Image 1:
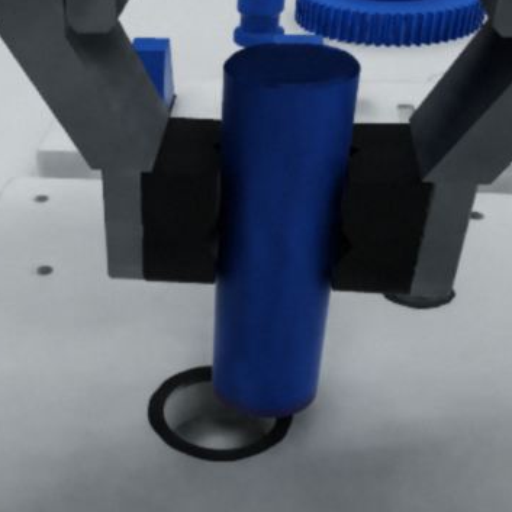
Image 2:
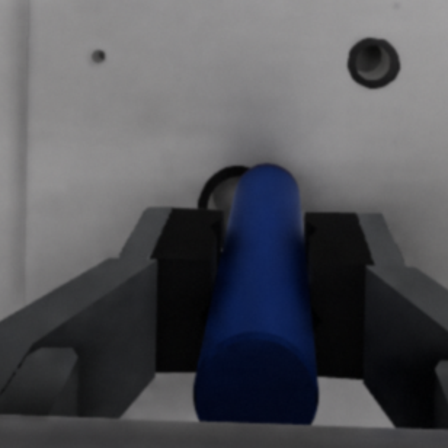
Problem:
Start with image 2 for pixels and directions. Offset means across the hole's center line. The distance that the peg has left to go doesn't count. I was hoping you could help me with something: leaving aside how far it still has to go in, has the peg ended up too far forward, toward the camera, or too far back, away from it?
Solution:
forward

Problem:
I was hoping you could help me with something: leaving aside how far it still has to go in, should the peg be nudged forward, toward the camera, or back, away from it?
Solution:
back

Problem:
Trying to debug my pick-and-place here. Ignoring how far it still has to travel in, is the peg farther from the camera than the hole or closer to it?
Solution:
Closer

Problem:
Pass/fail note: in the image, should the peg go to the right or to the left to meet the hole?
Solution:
To the left

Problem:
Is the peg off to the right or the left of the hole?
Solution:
It's off to the right.

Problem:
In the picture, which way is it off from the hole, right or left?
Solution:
right
